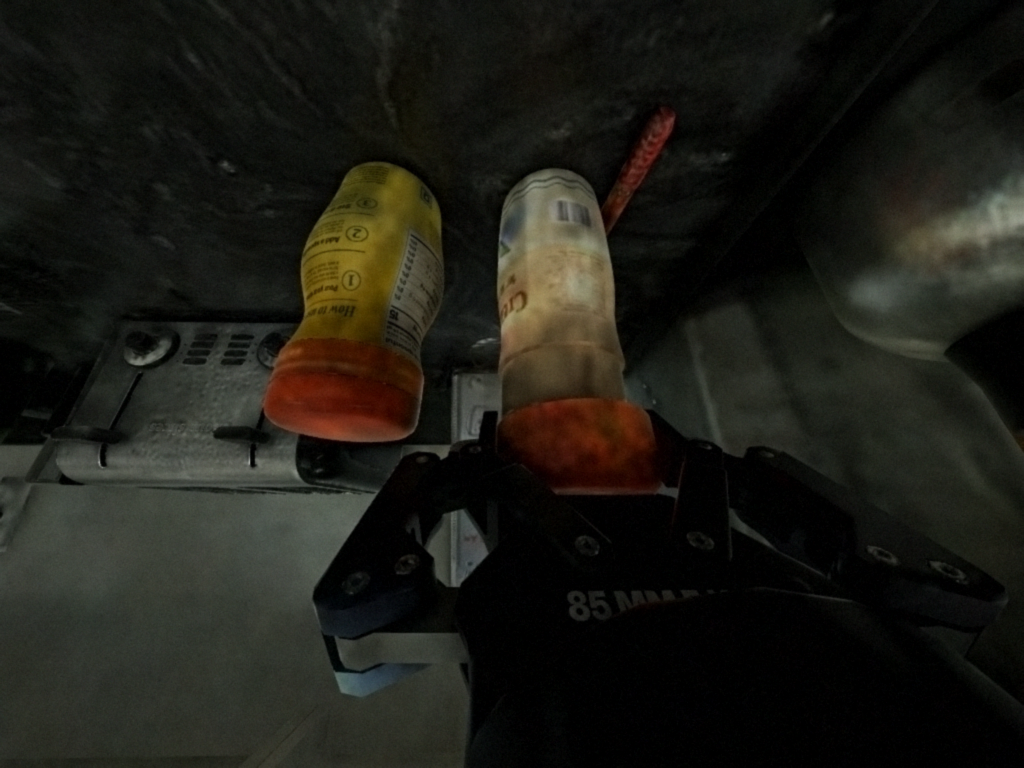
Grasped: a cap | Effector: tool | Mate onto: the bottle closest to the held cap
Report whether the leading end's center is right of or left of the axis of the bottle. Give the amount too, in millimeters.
right, 3 mm

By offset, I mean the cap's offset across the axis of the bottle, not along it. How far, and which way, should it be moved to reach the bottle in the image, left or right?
3 mm left

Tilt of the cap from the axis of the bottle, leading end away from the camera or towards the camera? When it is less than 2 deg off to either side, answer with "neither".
away

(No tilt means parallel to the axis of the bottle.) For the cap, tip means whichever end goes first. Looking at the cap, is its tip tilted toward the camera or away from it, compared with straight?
away

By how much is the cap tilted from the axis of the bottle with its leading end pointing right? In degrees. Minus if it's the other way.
-2

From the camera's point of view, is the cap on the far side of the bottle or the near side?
The near side

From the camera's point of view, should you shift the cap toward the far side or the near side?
The far side
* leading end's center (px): (570, 430)
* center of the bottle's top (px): (563, 420)
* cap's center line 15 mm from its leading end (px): (573, 459)
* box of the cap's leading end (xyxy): [495, 397, 649, 451]
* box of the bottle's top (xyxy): [501, 398, 628, 434]
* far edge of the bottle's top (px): (564, 434)
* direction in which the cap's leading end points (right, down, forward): [-0.01, -0.88, 0.48]
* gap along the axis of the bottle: 10 mm
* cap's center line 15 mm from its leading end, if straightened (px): (572, 460)
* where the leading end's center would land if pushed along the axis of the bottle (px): (568, 412)
